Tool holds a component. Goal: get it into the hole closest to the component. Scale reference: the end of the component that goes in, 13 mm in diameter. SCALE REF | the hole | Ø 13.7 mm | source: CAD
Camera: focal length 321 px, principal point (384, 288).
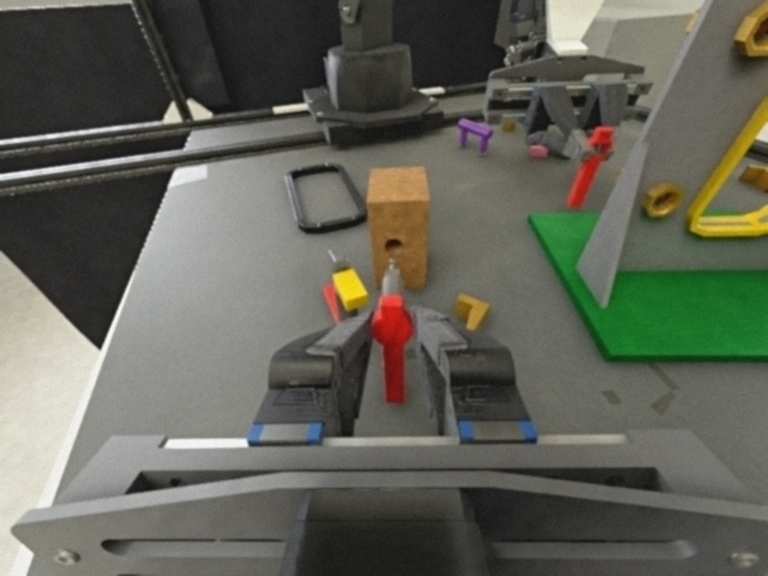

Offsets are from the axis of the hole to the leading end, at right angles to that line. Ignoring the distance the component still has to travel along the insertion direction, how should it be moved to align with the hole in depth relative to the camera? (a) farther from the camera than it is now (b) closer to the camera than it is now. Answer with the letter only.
b
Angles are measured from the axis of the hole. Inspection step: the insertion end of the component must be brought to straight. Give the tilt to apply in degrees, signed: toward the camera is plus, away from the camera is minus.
12°
